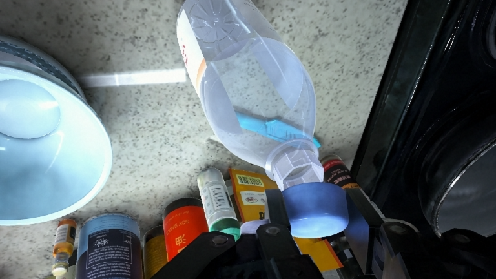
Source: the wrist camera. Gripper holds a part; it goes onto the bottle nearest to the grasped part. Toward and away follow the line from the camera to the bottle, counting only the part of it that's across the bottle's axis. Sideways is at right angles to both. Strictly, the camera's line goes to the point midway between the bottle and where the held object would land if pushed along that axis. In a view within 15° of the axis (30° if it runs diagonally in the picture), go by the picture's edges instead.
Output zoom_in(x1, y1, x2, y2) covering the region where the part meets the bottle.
zoom_in(190, 80, 360, 250)
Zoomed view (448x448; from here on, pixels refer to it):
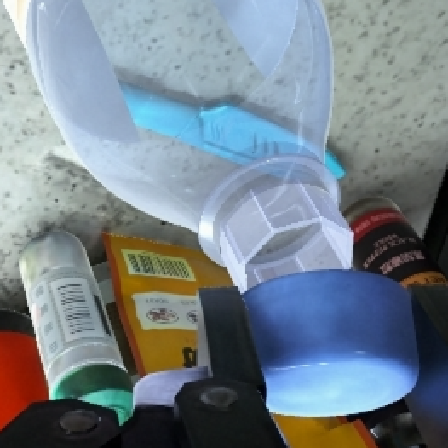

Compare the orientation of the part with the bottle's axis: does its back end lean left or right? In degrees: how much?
20 degrees left

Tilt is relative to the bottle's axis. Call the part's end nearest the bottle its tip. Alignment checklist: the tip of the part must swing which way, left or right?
left

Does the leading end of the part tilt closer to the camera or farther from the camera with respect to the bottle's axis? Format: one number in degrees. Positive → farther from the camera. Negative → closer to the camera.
-11

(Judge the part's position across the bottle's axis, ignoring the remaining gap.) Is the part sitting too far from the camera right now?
No

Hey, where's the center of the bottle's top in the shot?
[296, 265]

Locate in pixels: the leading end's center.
[319, 308]

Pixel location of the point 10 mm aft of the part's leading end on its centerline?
[325, 361]

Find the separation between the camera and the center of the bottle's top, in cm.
20.0 cm

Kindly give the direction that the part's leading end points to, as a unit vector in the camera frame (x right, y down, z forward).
[-0.01, -0.84, 0.55]

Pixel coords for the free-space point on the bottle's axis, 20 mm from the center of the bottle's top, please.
[336, 337]

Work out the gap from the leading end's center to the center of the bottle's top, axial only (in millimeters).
23

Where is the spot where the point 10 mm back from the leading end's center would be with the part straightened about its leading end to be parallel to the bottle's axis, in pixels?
[342, 350]

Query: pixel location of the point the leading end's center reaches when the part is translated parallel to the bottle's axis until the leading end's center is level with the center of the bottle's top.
[273, 225]
